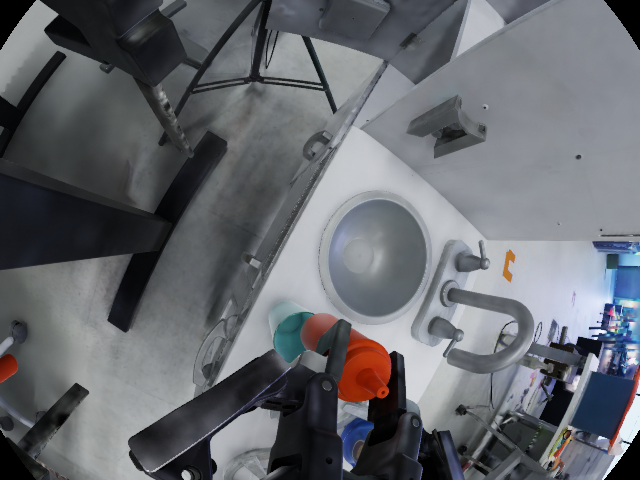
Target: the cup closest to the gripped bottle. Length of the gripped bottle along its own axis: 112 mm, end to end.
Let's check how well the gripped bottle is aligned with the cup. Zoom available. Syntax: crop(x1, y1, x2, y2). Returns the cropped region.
crop(200, 250, 420, 470)
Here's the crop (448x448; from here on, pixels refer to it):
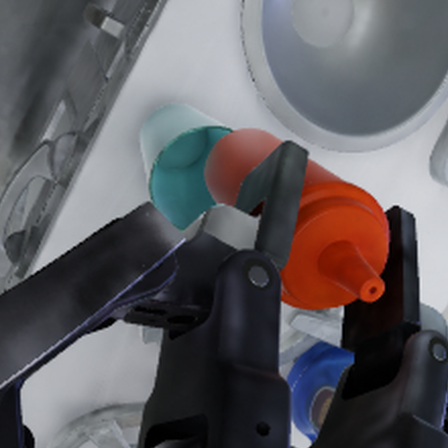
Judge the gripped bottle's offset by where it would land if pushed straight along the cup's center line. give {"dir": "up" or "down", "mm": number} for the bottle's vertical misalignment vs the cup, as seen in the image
{"dir": "up", "mm": 6.7}
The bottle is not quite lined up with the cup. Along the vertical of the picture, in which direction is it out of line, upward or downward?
Upward
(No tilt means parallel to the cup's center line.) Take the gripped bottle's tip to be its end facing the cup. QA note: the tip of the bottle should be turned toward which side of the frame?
Left
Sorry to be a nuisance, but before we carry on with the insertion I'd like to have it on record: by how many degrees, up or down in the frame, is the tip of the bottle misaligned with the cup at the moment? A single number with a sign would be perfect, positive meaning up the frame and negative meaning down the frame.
-6°
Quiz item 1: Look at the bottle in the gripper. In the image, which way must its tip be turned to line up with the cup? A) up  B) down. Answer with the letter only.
A
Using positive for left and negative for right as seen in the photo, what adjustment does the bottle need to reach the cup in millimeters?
+13.9 mm
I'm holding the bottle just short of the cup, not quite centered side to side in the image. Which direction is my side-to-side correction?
Leftward.
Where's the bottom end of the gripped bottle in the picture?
(247, 170)
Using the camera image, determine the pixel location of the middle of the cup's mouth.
(208, 182)
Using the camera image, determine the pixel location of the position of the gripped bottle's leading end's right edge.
(289, 165)
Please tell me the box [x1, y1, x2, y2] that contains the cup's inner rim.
[152, 128, 261, 232]
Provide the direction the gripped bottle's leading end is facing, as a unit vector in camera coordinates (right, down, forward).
[-0.22, 0.11, 0.97]
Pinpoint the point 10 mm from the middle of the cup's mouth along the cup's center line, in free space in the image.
(215, 191)
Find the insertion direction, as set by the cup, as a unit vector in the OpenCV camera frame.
[-0.33, 0.00, 0.94]
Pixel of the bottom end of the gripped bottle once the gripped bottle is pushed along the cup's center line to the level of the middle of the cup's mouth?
(241, 163)
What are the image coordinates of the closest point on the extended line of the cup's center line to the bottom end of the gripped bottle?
(213, 189)
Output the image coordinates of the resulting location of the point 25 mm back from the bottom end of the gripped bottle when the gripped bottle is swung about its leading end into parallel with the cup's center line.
(271, 192)
